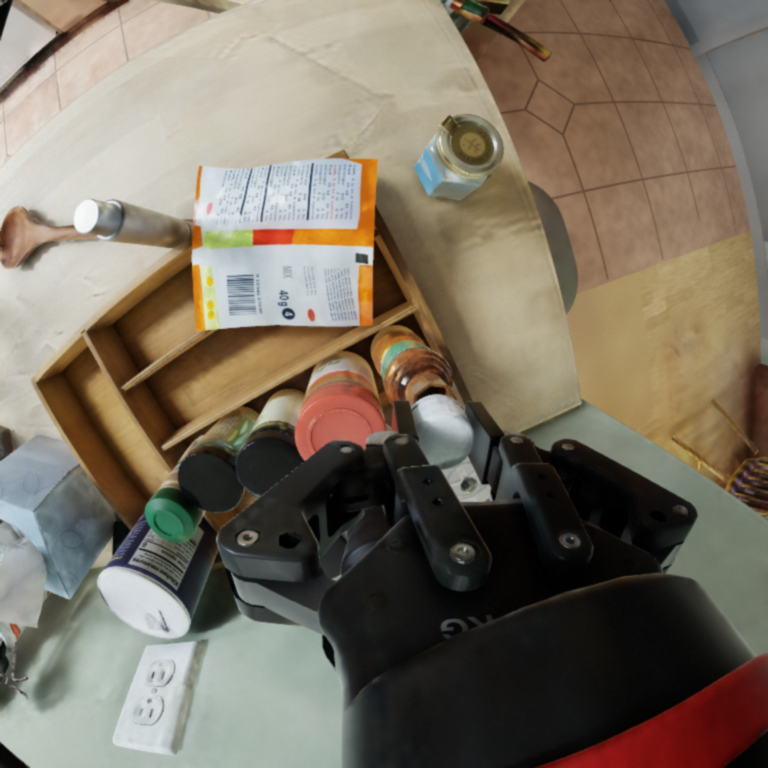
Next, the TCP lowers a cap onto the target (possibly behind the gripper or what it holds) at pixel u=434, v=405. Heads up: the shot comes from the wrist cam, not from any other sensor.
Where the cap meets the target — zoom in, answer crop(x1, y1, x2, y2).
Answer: crop(370, 350, 480, 460)
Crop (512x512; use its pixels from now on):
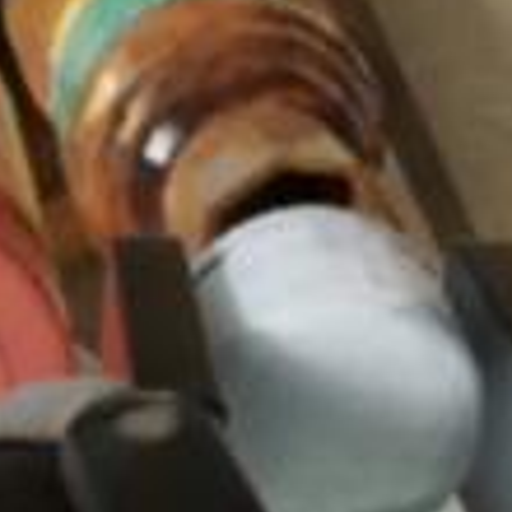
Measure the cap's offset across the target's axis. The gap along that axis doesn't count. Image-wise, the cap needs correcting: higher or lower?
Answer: Higher
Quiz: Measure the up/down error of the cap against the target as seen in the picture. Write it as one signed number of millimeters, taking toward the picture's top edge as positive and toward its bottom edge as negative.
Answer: -2.7 mm
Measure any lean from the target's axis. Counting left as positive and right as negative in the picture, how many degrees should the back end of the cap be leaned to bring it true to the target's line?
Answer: -4°
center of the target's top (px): (300, 257)
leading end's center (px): (304, 345)
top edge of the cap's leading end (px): (311, 205)
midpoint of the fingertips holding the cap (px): (306, 329)
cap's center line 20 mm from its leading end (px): (341, 430)
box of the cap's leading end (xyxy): [158, 205, 446, 476]
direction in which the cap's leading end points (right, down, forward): [-0.04, -0.28, 0.96]
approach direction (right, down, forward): [-0.10, -0.28, 0.95]
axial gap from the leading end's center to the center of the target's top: 1.87 cm
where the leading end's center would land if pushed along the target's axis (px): (265, 281)
